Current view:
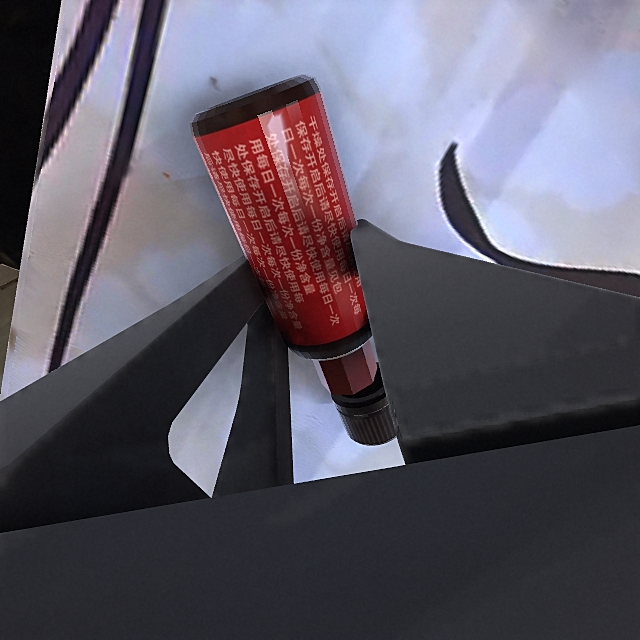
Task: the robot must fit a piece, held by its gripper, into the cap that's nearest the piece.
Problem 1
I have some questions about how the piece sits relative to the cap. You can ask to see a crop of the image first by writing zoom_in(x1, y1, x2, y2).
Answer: zoom_in(230, 200, 530, 500)
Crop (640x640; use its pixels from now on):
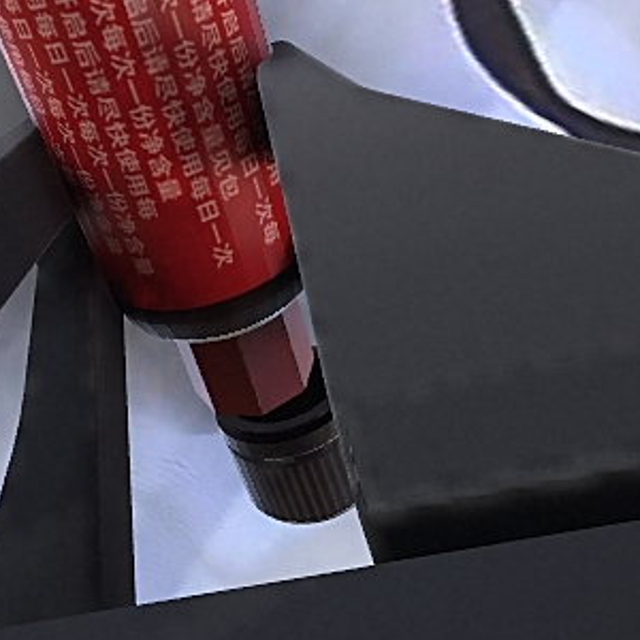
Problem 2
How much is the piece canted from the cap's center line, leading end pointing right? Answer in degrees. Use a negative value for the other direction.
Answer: -1
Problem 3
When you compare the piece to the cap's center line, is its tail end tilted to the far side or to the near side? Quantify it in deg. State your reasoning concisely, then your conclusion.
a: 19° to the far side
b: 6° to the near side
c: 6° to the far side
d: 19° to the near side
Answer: Leading end at [254, 373]
30 mm back along its center line: [181, 166]
If it were straight, that would be at [171, 159]
The difference has a component of 9.2 px to the near side
At about 3.0 px/mm, that's 9.2 / 3.0 = 3.1 mm
Its tail end leans asin(3.1 / 30) = 6° that way, so its leading end points to the far side
Final answer: b
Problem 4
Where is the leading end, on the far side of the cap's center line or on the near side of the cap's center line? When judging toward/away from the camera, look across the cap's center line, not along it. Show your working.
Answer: Leading end at [254, 373], cap at [282, 386]
Gap along the axis ≈ 7.7 mm
Pushed straight in, it lands at [272, 421]
Its miss has a component of 29.2 px to the near side
Scale that way ≈ 4.51 px/mm
Offset = 29.2 / 4.51 = 6.5 mm
Final answer: near side
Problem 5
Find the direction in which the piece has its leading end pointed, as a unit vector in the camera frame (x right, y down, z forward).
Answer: [0.30, 0.81, 0.51]
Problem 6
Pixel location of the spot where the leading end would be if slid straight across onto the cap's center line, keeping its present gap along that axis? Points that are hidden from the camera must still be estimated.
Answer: [265, 340]
